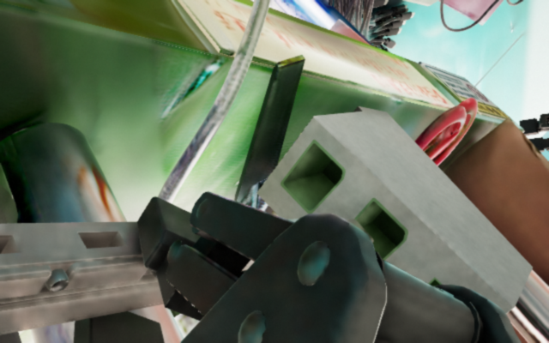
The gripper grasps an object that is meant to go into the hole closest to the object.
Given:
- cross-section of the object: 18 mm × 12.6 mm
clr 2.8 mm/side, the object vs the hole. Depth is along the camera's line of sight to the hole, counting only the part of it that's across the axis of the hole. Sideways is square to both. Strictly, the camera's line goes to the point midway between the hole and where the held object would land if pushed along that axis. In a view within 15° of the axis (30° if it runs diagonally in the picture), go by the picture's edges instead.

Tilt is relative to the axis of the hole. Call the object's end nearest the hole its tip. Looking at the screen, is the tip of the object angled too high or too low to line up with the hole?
Too low

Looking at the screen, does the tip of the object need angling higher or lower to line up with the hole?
Higher

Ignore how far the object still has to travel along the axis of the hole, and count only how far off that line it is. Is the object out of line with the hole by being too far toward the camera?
No

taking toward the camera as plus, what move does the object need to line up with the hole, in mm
+5 mm

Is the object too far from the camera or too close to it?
Too far from the camera, by 5 mm.
